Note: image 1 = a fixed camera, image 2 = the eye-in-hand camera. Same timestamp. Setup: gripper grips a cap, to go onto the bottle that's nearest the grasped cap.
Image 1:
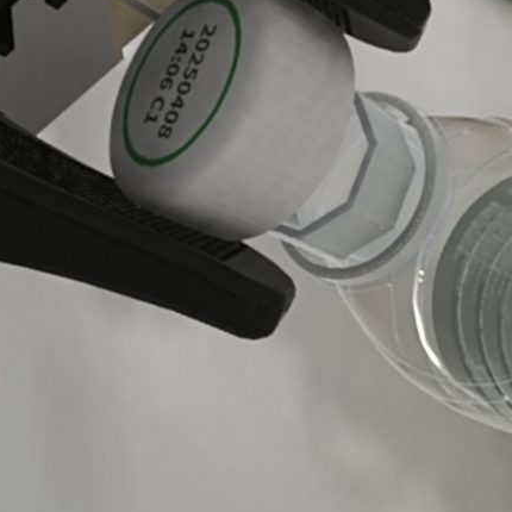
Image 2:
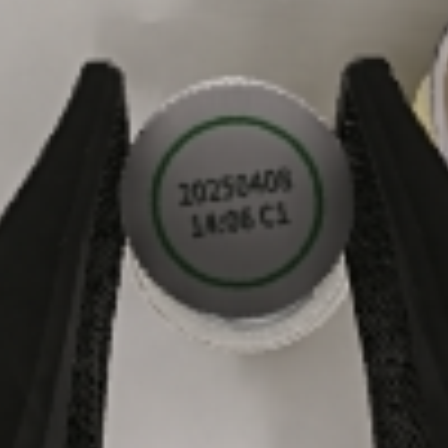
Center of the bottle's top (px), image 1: (301, 155)
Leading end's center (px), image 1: (266, 123)
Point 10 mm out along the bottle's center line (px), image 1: (259, 132)
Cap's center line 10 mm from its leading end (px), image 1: (206, 92)
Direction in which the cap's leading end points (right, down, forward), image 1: [0.72, 0.41, 0.55]
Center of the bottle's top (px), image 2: (243, 245)
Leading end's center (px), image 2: (233, 184)
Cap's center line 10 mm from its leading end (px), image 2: (235, 196)
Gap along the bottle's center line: 19 mm
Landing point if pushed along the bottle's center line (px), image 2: (233, 183)
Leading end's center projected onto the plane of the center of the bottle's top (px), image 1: (352, 171)
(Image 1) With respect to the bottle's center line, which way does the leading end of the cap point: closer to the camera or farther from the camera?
Closer
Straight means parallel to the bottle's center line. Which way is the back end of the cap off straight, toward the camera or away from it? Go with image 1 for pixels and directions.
Away from the camera, by 9°.
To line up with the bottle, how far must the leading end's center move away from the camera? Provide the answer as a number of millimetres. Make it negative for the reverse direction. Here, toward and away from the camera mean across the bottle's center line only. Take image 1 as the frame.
10
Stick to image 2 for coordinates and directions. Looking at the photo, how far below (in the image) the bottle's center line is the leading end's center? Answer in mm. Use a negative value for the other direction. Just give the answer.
-10
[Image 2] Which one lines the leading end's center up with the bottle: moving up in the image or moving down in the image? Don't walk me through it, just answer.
Down
